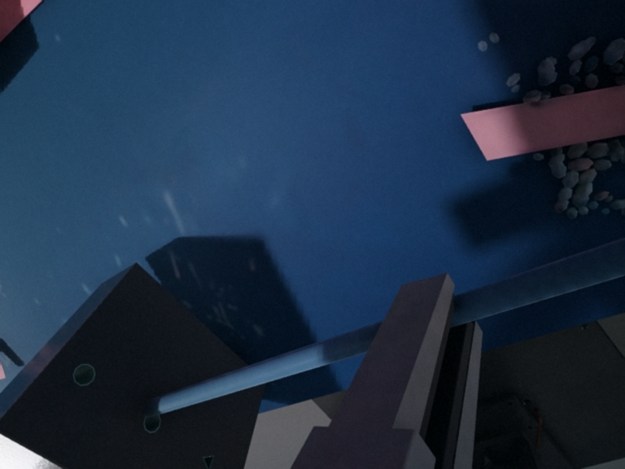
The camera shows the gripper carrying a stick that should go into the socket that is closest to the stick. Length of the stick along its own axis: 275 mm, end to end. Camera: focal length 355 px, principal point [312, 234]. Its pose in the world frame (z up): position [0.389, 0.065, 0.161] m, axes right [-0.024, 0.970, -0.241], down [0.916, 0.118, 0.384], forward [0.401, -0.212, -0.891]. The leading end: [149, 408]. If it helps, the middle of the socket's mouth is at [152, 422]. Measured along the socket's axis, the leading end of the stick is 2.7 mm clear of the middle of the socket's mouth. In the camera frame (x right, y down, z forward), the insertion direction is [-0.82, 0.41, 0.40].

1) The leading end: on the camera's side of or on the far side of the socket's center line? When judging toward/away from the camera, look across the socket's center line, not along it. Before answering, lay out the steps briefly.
Leading end at [149, 408], socket at [152, 422]
Gap along the axis ≈ 2.7 mm
Pushed straight in, it lands at [145, 409]
Its miss has a component of 5.5 px towards the camera
Scale that way ≈ 2.11 px/mm
Offset = 5.5 / 2.11 = 2.6 mm
Answer: camera's side

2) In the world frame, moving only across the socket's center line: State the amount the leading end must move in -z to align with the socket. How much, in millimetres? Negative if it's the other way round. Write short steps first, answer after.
Move down in the image ≈ 5.8 mm, along [0.69, 0.46, 0.57]
Move away from the camera ≈ 2.6 mm, along [0.47, 0.31, -0.83]
z: 5.8 × 0.57 + 2.6 × -0.83 = 1.1 mm
Answer: -1.1

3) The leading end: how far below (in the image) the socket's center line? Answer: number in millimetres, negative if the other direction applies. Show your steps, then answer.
Leading end at [149, 408], socket at [152, 422]
Gap along the axis ≈ 2.7 mm
Pushed straight in, it lands at [145, 409]
Its miss has a component of 14.0 px up in the image
Scale that way ≈ 2.43 px/mm
Offset = 14.0 / 2.43 = 5.8 mm
Answer: -5.8

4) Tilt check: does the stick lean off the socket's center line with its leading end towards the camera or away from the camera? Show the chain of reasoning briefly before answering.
If it were straight, the stick would be seen about 36° from end-on
It's seen about 31° from end-on
Its tail end leans 36 - 31 = 5° towards the camera, so its leading end points away from the camera
Answer: away

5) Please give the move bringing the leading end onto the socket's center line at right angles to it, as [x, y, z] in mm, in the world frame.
[5.2, 3.4, 1.1]

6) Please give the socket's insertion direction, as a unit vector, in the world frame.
[0.55, -0.83, 0.00]

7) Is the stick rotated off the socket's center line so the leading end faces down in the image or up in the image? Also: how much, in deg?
up, 1°
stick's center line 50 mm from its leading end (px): [225, 384]
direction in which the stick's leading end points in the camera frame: [-0.78, 0.41, 0.47]
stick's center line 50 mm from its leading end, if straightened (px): [232, 380]
